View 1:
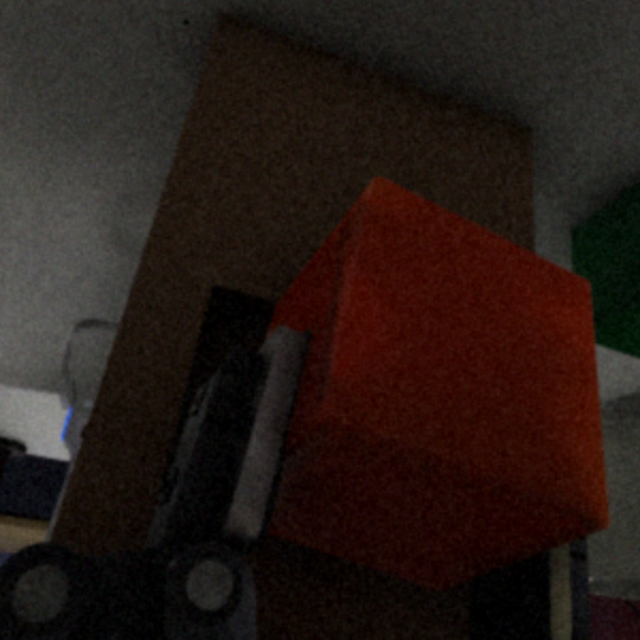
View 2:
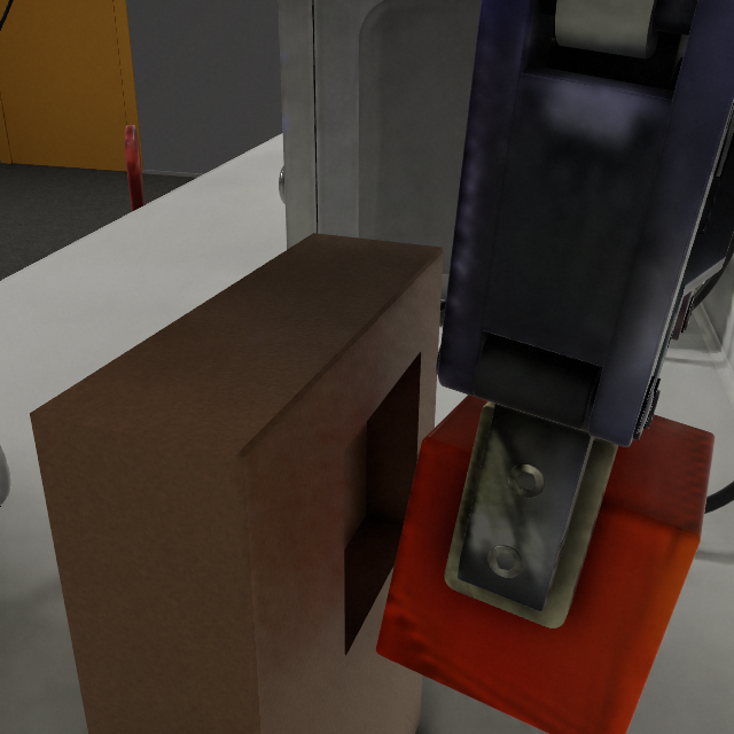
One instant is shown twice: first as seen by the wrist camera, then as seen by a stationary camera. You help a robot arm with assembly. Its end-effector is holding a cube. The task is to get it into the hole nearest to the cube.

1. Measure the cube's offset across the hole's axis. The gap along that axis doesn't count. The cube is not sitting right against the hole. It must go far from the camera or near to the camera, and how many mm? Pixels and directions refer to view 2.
Far from the camera, by 13 mm.
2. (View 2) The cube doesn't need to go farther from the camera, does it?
Yes, it does.
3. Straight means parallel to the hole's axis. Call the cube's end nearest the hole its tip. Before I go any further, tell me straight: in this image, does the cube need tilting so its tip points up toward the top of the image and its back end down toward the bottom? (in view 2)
No
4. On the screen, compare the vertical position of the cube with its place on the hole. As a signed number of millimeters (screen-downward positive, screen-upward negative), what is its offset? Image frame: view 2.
-2 mm
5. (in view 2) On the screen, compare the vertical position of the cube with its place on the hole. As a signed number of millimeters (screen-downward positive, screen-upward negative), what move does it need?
+2 mm
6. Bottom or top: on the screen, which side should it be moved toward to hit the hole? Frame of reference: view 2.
bottom
